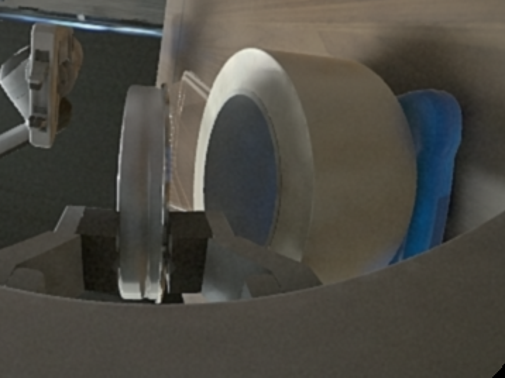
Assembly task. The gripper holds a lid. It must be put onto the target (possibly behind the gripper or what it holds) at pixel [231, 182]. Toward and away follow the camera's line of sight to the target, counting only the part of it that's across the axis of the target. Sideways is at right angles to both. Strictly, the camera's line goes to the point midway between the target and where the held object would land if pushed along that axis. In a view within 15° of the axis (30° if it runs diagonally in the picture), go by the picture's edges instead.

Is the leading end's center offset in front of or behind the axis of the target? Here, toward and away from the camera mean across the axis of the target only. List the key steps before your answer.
Leading end at [162, 193], target at [231, 182]
Gap along the axis ≈ 30.7 mm
Pushed straight on, it lands at [236, 193]
Its miss has a component of 5.5 px toward the viewer
Scale that way ≈ 0.93 px/mm
Offset = 5.5 / 0.93 = 5.9 mm
Answer: in front
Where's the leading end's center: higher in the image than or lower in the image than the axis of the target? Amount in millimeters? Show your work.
Leading end at [162, 193], target at [231, 182]
Gap along the axis ≈ 30.7 mm
Pushed straight on, it lands at [236, 193]
Its miss has a component of 10.5 px toward the bottom of the picture
Scale that way ≈ 2.33 px/mm
Offset = 10.5 / 2.33 = 4.5 mm
Answer: lower, 4.5 mm
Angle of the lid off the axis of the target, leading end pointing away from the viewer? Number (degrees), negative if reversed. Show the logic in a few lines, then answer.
If it were straight, the lid would be seen about 79° from end-on
It's seen about 86° from end-on
Its tail end leans 86 - 79 = 7° away from the viewer, so its leading end points toward the viewer
Answer: -7
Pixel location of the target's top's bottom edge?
[224, 310]
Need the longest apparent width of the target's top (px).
271 px
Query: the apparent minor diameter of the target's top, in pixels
117 px
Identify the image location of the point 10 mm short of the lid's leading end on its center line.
[136, 192]
